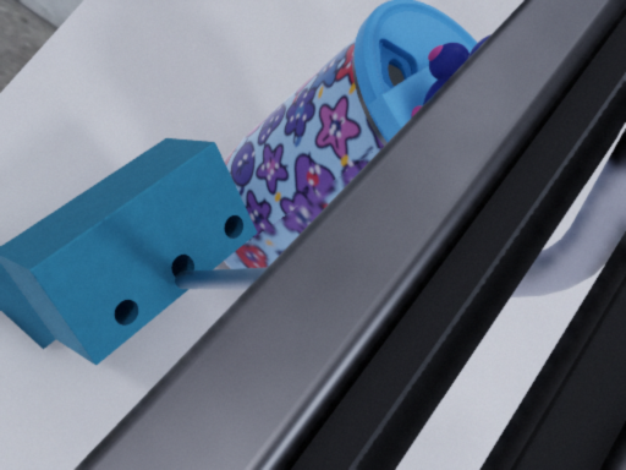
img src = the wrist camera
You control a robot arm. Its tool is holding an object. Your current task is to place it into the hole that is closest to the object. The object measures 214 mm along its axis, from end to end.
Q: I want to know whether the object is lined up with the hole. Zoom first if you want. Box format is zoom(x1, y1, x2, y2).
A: zoom(120, 200, 250, 330)
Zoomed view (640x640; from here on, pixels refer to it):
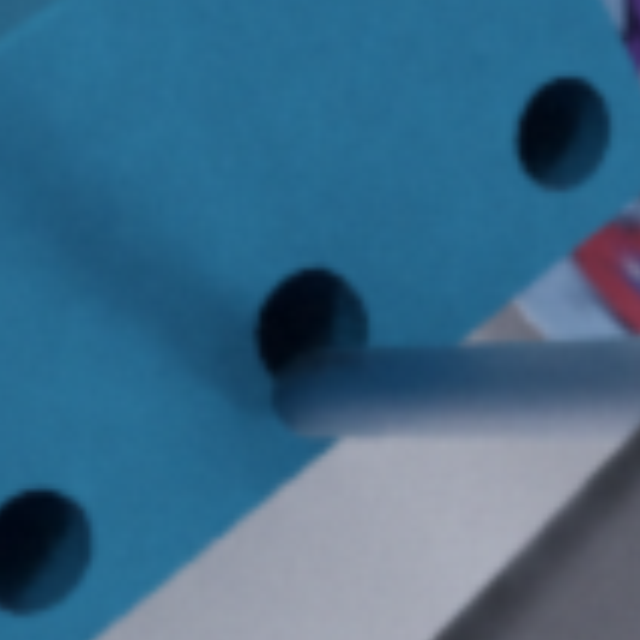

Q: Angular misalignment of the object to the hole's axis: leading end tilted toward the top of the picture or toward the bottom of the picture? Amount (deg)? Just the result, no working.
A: 8° down

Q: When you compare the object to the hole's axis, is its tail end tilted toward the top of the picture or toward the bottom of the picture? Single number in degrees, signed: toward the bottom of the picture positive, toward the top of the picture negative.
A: -8

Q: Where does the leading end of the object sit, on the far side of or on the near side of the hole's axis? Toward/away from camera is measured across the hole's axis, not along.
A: Near side

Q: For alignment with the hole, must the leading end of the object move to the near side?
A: No

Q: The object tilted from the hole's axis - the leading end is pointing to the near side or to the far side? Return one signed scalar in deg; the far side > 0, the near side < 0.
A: +19
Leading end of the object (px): [313, 394]
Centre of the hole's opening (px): [312, 332]
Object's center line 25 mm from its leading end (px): [438, 381]
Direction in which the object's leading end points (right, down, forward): [-0.48, 0.09, 0.88]
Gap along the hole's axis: 5 mm
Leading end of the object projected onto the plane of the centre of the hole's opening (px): [273, 380]
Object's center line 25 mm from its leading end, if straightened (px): [529, 472]
